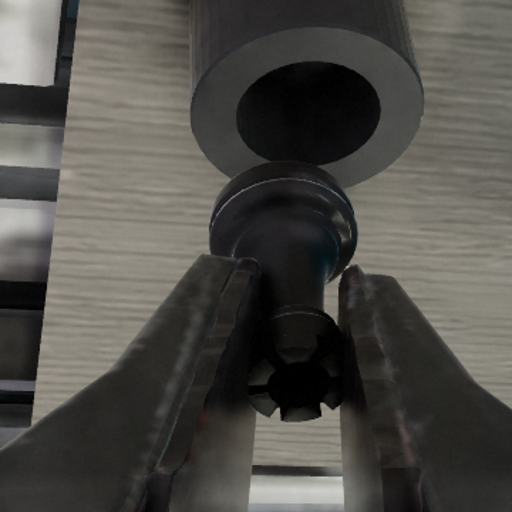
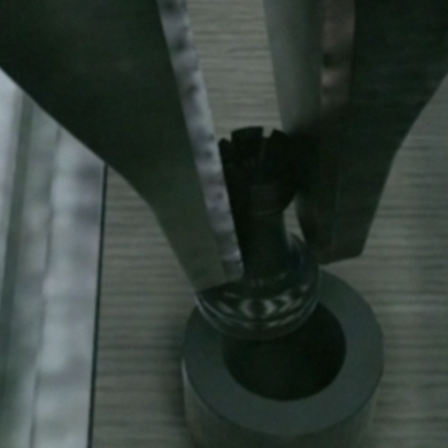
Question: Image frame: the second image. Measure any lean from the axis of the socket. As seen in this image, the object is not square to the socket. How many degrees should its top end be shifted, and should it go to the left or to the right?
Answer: 2 degrees, to the right
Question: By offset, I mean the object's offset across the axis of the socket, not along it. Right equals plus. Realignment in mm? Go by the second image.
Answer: 4.4 mm
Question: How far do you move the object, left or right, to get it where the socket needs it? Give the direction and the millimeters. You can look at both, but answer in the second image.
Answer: 4.4 mm right
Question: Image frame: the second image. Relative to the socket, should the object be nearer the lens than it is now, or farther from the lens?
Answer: Farther
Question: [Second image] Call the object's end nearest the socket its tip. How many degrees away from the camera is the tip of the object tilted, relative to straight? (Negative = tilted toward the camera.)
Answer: -8°
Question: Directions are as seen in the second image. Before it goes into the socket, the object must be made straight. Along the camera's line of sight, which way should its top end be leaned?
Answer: Toward the camera
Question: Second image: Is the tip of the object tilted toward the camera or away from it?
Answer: toward
